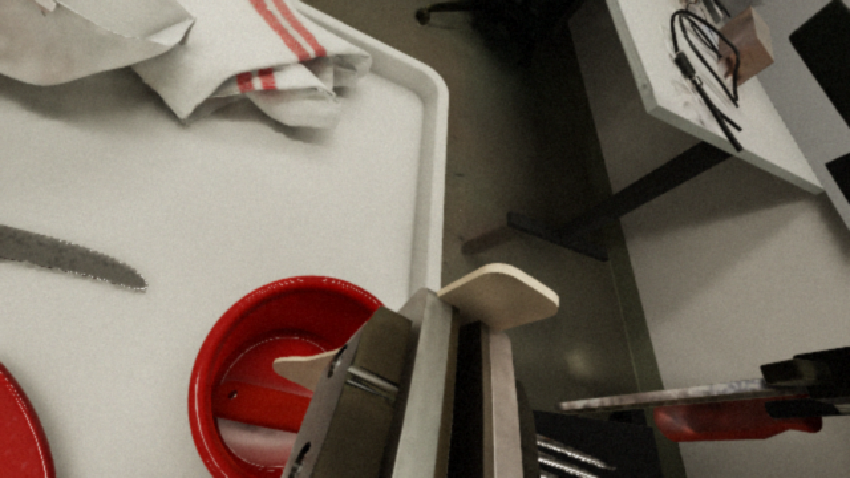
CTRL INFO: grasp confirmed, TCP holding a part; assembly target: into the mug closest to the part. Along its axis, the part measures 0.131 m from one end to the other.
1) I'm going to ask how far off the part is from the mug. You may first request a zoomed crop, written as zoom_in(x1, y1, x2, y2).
zoom_in(30, 8, 500, 478)
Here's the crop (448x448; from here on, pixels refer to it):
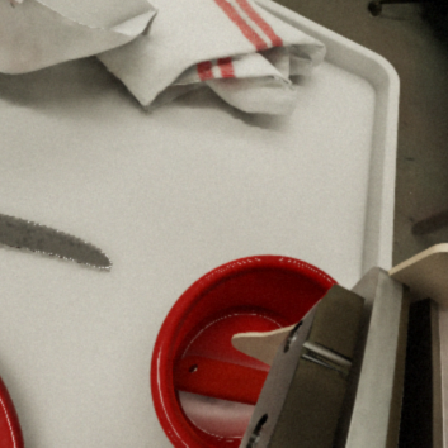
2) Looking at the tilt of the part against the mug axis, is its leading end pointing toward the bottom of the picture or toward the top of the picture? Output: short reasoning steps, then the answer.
Leading end at (260, 359)
50 mm back along its center line: (297, 342)
If it were straight, that would be at (296, 337)
The difference has a component of 4.5 px toward the bottom of the picture
At about 3.34 px/mm, that's 4.5 / 3.34 = 1.3 mm
Its tail end leans asin(1.3 / 50) = 1° that way, so its leading end points toward the top of the picture
Answer: Up
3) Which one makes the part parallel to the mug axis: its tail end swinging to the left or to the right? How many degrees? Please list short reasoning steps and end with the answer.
Leading end at (260, 359)
50 mm back along its center line: (297, 342)
If it were straight, that would be at (296, 337)
The difference has a component of 1.7 px to the right
At about 3.15 px/mm, that's 1.7 / 3.15 = 0.5 mm
Its tail end leans asin(0.5 / 50) = 1° that way, so its leading end points to the left
Answer: Left, 1°
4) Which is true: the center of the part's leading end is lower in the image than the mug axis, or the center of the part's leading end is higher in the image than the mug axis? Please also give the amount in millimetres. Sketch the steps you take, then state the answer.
Leading end at (260, 359), mug at (273, 354)
Gap along the axis ≈ 3.4 mm
Pushed straight in, it lands at (258, 360)
Its miss has a component of 6.8 px toward the bottom of the picture
Scale that way ≈ 2.49 px/mm
Offset = 6.8 / 2.49 = 2.7 mm
Answer: Lower, 2.7 mm
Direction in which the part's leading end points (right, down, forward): [-0.48, 0.40, 0.78]
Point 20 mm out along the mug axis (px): (286, 347)
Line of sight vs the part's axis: 13°
